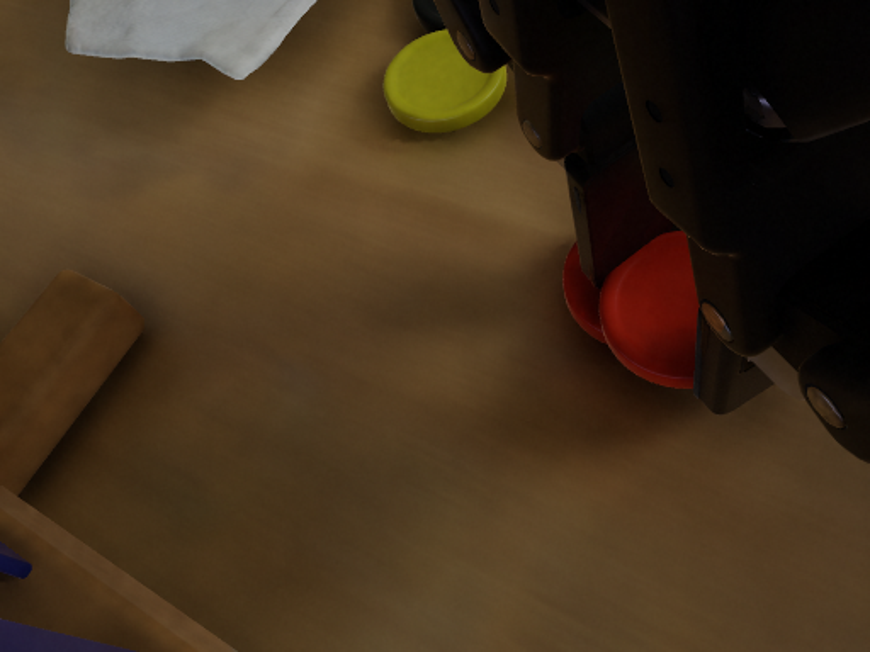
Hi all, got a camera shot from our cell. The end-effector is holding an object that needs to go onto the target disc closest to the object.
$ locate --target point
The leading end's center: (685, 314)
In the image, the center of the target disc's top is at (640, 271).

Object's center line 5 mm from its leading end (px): (685, 301)
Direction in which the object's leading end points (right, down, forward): [0.26, 0.45, 0.86]
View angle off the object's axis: 27.3 degrees
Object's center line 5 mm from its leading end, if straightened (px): (686, 301)
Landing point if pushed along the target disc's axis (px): (684, 321)
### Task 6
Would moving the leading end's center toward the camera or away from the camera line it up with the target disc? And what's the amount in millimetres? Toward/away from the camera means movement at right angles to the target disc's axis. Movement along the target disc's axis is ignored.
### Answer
Away, 11.4 mm
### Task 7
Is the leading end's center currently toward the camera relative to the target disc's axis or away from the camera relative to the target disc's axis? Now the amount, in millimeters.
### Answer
Toward, 11.4 mm
